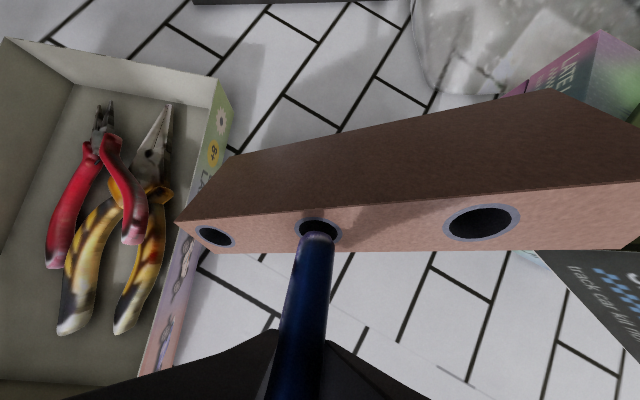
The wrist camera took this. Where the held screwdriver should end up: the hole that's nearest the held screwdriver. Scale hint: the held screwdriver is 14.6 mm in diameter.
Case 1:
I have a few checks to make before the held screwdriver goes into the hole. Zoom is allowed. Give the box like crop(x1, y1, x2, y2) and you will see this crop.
crop(150, 130, 420, 400)
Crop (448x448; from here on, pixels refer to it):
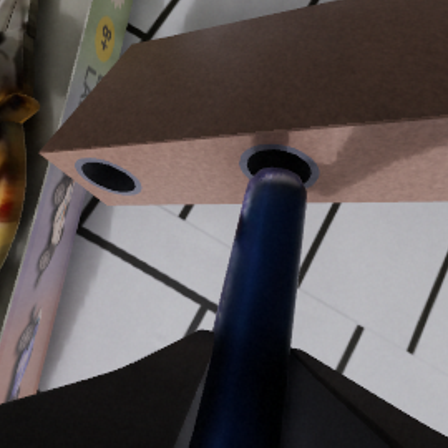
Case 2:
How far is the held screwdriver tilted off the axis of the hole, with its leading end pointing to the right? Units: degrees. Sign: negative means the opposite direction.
-1
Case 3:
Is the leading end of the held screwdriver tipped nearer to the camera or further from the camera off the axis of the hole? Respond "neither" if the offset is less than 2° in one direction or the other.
Nearer
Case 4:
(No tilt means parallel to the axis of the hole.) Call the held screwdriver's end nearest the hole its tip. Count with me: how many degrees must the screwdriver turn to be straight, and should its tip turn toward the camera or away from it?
5 degrees, away from the camera.
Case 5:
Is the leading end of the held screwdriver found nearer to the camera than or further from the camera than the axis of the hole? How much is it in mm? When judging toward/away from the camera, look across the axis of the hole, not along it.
Further, 0.4 mm
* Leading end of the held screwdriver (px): [279, 174]
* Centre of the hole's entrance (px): [278, 169]
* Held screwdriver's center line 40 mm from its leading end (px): [242, 388]
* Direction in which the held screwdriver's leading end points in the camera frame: [0.15, -0.77, 0.62]
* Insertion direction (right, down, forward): [0.15, -0.71, 0.68]
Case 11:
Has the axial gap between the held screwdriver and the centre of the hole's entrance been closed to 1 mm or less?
Yes
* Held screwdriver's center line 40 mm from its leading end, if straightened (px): [239, 387]
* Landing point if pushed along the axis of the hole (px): [280, 171]
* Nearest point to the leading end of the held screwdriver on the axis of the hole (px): [278, 173]
